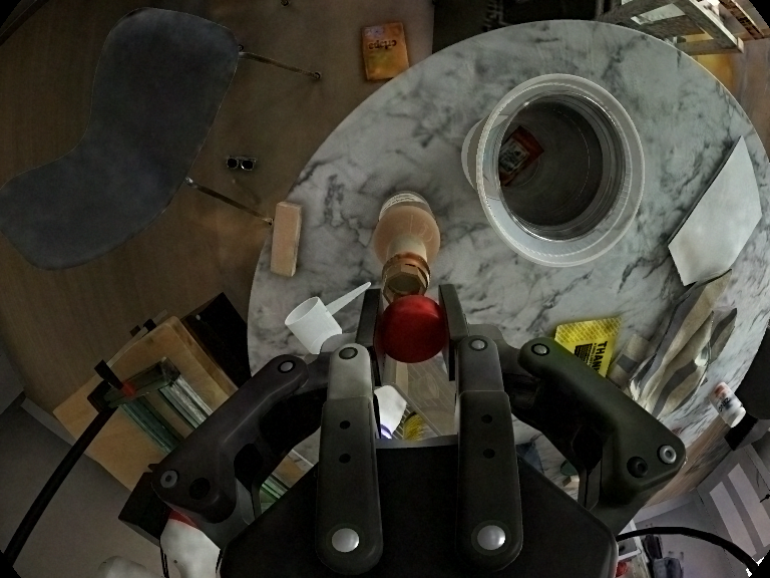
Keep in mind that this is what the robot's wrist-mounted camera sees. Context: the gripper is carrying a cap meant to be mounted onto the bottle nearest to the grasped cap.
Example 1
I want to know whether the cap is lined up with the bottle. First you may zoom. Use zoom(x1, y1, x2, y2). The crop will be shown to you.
zoom(340, 250, 470, 380)
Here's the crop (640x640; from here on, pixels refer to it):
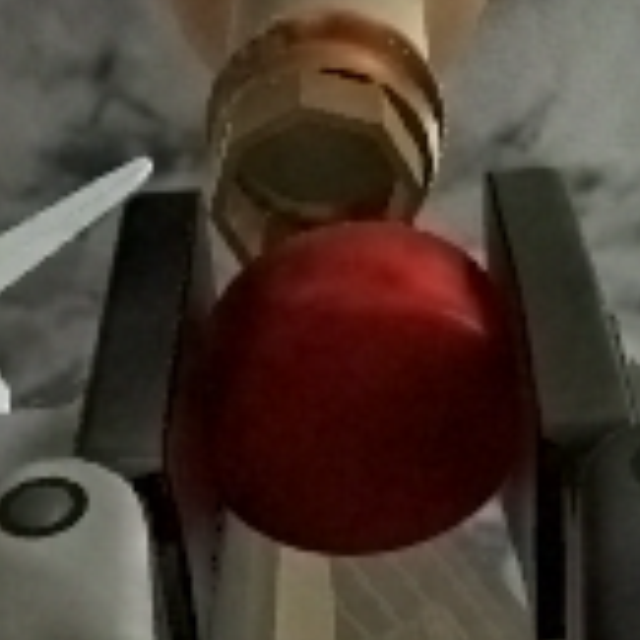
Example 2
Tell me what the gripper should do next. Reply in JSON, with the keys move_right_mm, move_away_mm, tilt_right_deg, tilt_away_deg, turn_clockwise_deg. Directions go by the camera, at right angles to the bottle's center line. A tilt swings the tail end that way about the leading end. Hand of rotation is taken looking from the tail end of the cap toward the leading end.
{"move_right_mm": -3.5, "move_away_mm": -0.1, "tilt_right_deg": 1, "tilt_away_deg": 0, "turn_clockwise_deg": 0}
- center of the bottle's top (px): (315, 204)
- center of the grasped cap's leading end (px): (353, 351)
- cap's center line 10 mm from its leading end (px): (353, 419)
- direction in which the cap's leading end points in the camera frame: [0.08, -0.44, 0.90]
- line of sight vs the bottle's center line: 27 deg
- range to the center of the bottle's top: 15.3 cm
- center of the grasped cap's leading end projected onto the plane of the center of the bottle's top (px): (351, 206)
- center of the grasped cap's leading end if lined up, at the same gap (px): (310, 349)
